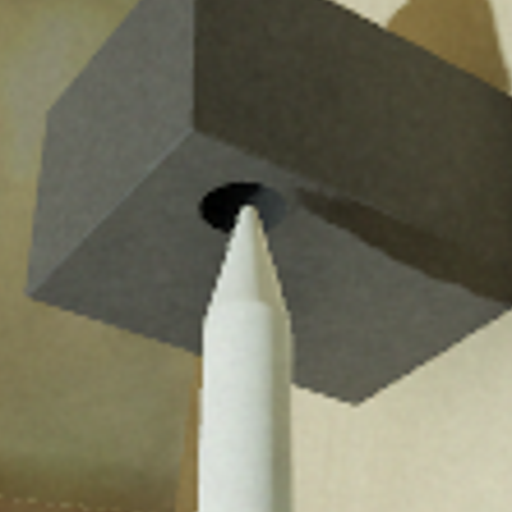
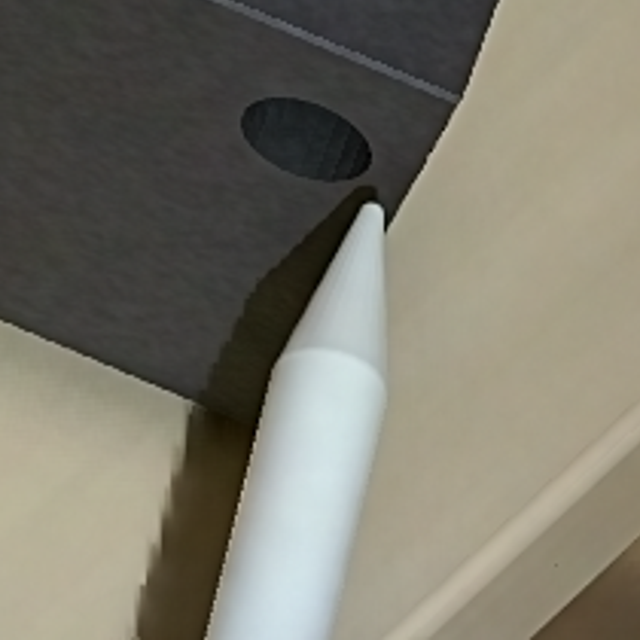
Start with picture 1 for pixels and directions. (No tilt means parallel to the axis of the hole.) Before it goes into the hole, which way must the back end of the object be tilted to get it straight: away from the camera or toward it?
The back end must be tilted 6.8° away from the camera.

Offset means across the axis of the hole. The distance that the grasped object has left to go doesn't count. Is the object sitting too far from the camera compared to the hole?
No
